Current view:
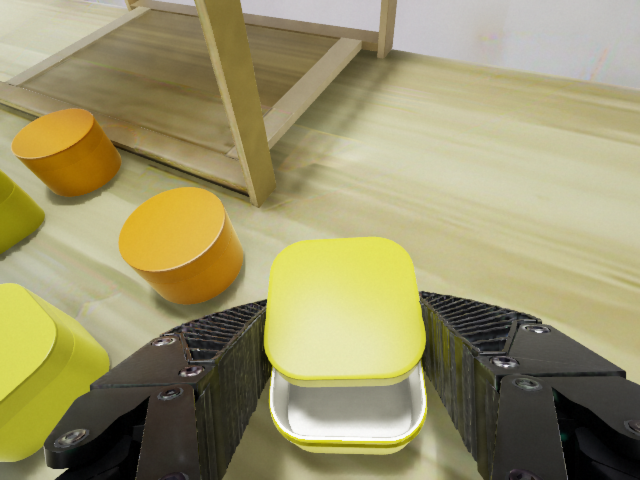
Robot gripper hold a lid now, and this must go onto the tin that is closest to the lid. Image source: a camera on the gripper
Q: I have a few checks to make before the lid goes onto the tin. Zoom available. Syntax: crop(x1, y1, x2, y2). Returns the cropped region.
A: crop(230, 130, 580, 480)
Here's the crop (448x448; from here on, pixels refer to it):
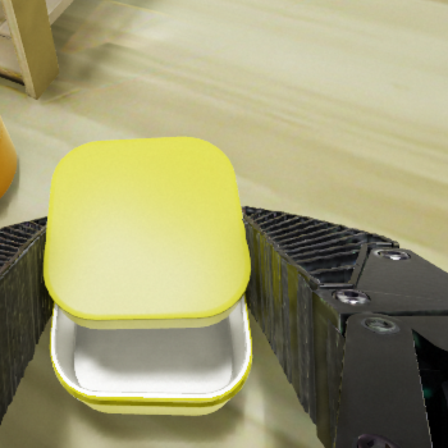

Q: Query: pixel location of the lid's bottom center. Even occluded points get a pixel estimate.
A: (144, 232)

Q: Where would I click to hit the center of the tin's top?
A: (147, 291)

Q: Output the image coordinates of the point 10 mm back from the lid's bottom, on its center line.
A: (143, 218)

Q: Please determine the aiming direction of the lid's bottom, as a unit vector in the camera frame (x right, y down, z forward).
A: [0.09, 0.57, 0.82]

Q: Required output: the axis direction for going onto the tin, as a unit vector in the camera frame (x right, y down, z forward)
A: [0.10, 0.59, 0.80]

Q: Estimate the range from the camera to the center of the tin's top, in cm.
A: 13.2 cm

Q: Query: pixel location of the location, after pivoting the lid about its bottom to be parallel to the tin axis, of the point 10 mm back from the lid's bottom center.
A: (143, 217)

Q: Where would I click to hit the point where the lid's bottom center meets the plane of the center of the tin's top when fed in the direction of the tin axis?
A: (144, 233)

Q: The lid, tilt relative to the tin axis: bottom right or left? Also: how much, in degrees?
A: 0.3° left

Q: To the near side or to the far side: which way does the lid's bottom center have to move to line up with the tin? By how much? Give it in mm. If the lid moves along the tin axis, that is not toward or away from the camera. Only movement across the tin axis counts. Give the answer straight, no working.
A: 17 mm to the near side

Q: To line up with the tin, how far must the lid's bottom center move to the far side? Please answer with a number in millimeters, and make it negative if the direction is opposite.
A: -17

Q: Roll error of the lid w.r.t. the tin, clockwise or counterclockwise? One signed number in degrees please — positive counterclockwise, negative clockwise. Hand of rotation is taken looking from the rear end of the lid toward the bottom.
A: 1.1
